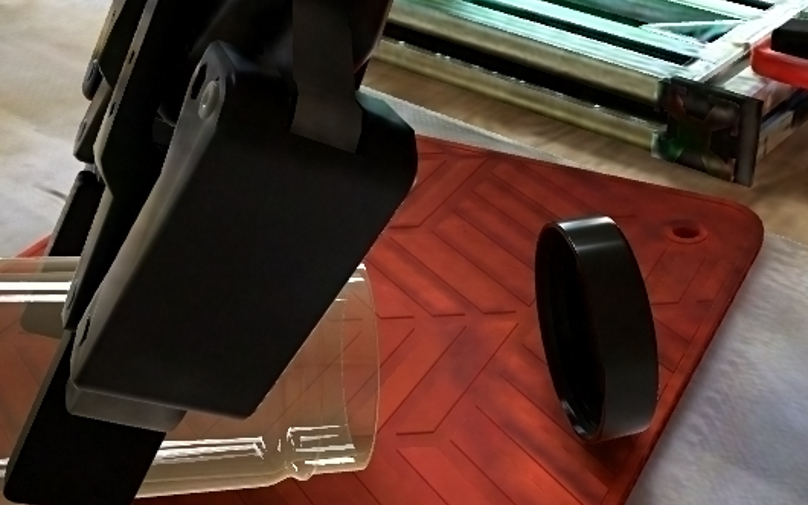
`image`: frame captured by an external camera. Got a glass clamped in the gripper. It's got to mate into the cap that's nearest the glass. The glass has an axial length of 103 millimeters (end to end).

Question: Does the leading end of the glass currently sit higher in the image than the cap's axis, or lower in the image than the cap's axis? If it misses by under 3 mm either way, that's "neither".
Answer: neither
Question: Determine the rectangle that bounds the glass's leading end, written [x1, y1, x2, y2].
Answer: [340, 258, 379, 469]
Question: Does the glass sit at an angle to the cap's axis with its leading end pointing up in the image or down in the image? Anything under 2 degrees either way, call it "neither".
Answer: down
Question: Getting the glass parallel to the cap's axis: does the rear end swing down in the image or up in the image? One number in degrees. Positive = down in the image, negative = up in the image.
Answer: 8
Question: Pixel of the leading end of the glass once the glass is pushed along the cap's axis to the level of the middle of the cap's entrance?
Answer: (558, 324)
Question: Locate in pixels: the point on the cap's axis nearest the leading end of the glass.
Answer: (362, 372)
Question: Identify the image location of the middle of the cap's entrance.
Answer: (567, 332)
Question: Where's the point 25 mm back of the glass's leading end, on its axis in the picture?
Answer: (237, 369)
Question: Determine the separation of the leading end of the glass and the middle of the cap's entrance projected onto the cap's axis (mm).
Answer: 45.2
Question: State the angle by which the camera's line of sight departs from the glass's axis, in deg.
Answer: 80
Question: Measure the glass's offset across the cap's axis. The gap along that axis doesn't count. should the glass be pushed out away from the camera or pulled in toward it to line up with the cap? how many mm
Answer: pulled in toward the camera, 5.8 mm
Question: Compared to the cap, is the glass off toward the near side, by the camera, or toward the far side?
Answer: Toward the far side, 5.8 mm.
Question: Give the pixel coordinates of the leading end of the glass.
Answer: (358, 363)
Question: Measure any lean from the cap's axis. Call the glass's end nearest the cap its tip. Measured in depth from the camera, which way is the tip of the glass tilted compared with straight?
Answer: Away from the camera
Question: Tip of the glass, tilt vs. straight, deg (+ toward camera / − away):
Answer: -6°
